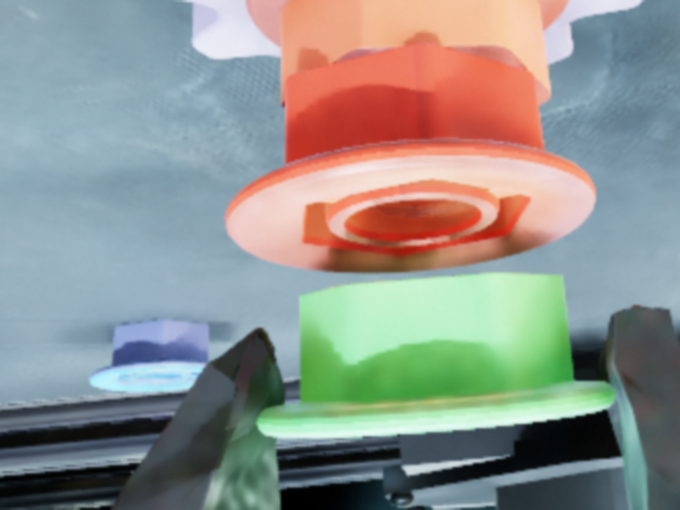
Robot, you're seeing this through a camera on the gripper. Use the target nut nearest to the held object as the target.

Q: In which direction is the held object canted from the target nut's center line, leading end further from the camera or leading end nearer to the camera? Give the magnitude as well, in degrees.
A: 10 deg nearer

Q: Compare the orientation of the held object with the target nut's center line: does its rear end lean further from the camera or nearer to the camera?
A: further

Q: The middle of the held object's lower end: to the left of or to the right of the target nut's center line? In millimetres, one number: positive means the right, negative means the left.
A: 1

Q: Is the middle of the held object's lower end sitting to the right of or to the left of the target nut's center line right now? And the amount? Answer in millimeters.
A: 1 mm right

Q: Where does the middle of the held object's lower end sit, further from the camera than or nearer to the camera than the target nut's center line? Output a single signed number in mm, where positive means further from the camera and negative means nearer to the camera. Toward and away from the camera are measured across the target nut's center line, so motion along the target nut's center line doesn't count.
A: 9

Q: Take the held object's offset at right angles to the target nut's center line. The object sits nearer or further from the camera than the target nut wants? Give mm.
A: Further, 9 mm.

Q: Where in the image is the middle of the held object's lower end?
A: (430, 284)

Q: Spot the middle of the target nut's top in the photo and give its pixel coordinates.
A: (414, 227)

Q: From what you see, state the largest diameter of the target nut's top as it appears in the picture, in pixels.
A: 371

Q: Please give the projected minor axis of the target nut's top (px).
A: 111

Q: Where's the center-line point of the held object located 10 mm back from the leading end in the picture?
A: (436, 389)

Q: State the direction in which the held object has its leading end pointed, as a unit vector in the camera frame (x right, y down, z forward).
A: [-0.07, -0.95, 0.30]

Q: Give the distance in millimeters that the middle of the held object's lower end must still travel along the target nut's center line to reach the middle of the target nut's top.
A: 3 mm

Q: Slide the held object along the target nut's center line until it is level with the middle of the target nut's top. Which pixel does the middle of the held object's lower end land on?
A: (428, 252)
